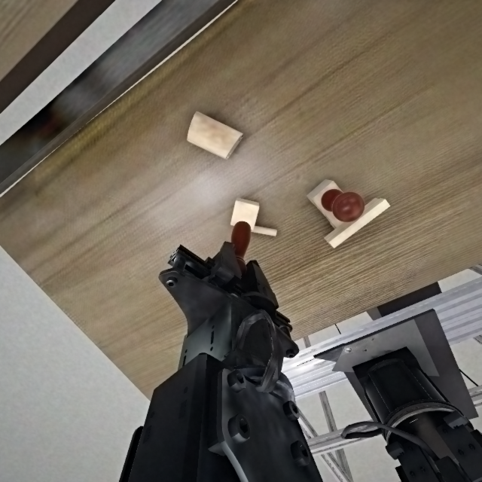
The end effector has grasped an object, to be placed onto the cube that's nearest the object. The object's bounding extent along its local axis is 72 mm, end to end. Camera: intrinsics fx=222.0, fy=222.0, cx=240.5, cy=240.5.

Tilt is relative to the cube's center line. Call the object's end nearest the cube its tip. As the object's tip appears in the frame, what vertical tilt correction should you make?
Tip tilted down
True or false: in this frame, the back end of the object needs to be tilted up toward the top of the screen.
True
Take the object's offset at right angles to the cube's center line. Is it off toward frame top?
No
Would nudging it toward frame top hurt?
No
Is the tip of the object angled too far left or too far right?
Too far right
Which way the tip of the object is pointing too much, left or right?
It points too much to the right.
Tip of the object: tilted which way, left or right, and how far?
2° to the right
